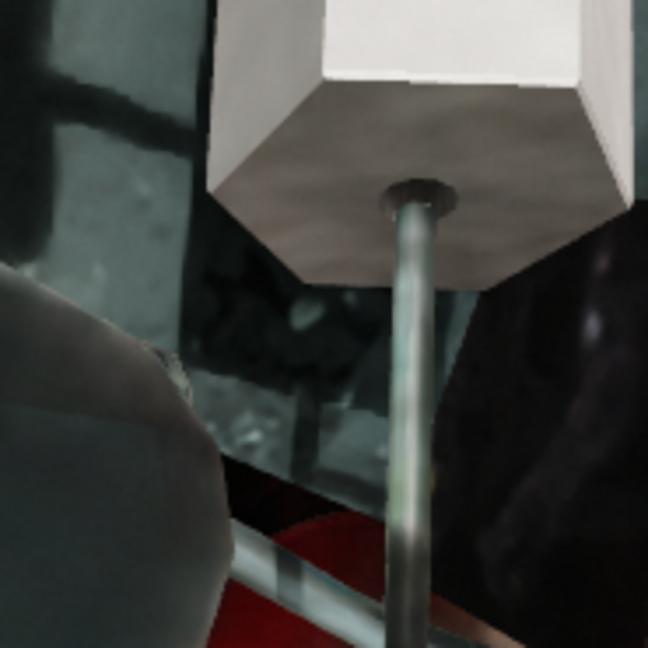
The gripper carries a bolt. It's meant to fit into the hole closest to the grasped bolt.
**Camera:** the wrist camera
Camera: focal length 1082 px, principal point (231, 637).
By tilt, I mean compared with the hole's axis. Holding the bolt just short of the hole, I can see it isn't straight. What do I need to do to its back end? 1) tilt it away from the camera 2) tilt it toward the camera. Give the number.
1
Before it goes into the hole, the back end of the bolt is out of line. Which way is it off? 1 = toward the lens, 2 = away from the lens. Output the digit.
1
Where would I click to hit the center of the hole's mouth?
(418, 201)
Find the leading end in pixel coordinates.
(415, 210)
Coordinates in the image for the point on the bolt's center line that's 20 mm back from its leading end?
(411, 385)
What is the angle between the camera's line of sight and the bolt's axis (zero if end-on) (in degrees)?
57
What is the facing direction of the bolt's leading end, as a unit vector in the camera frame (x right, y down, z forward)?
[0.05, -0.98, 0.19]
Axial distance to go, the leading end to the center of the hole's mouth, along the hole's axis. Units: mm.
1.2 mm
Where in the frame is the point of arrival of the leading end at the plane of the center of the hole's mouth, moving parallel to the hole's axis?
(416, 200)
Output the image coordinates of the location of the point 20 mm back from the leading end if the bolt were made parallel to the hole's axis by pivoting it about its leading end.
(410, 389)
